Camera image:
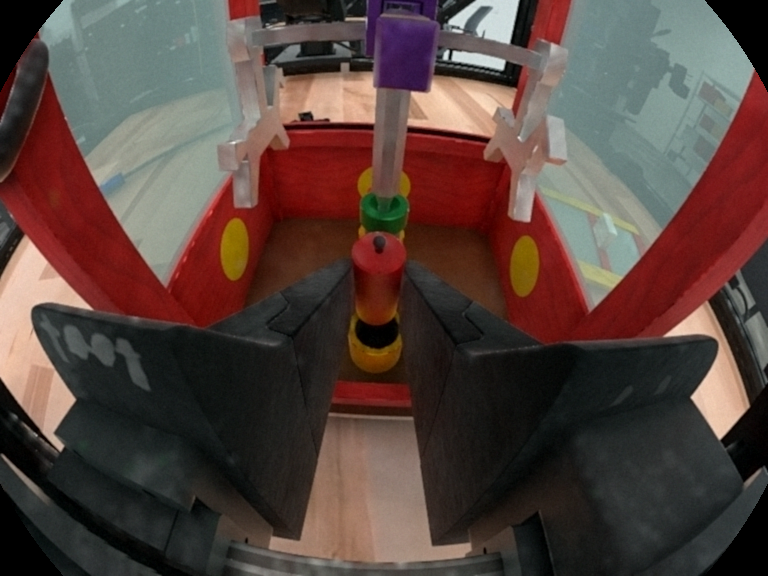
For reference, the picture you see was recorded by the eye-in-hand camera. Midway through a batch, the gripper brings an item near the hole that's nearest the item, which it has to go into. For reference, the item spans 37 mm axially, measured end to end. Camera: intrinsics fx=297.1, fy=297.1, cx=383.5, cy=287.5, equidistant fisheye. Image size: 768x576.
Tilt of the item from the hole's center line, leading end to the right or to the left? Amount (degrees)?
0°
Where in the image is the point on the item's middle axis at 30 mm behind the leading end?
(378, 255)
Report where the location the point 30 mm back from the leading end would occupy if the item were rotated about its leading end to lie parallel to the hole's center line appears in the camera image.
(380, 248)
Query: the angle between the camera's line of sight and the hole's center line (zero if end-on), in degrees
28°
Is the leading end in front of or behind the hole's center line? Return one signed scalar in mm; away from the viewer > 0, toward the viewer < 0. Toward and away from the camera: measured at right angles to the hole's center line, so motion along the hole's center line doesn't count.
6.6
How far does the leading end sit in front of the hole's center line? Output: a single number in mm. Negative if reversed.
-6.6
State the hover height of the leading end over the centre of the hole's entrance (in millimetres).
3.2 mm
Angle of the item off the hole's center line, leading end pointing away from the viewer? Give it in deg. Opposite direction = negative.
5
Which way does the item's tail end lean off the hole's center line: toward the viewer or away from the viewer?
toward
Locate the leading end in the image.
(376, 307)
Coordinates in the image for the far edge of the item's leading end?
(377, 290)
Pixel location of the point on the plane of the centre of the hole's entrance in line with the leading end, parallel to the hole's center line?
(375, 312)
